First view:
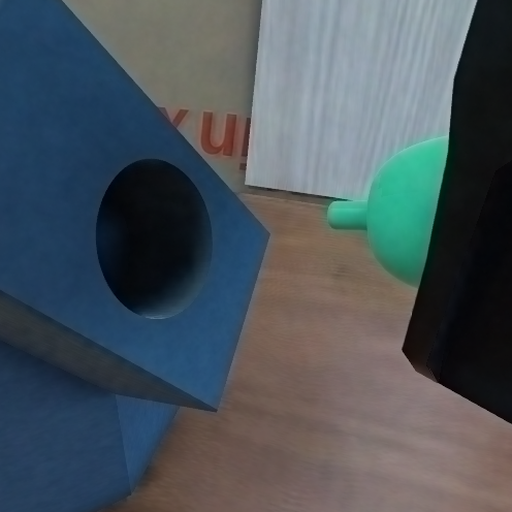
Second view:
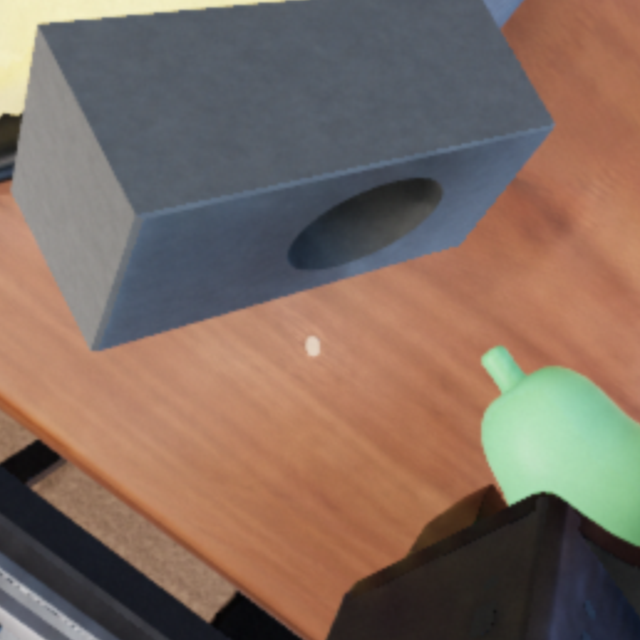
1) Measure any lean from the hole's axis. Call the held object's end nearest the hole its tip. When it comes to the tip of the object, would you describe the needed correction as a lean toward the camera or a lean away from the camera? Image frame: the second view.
Away
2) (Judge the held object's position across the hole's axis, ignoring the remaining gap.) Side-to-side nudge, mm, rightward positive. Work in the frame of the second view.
-7.5 mm
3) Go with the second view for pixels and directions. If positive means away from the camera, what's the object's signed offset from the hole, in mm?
-1.9 mm
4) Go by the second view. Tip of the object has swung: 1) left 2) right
1
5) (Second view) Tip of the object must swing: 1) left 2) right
2
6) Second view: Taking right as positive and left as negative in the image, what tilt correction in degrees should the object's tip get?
6°
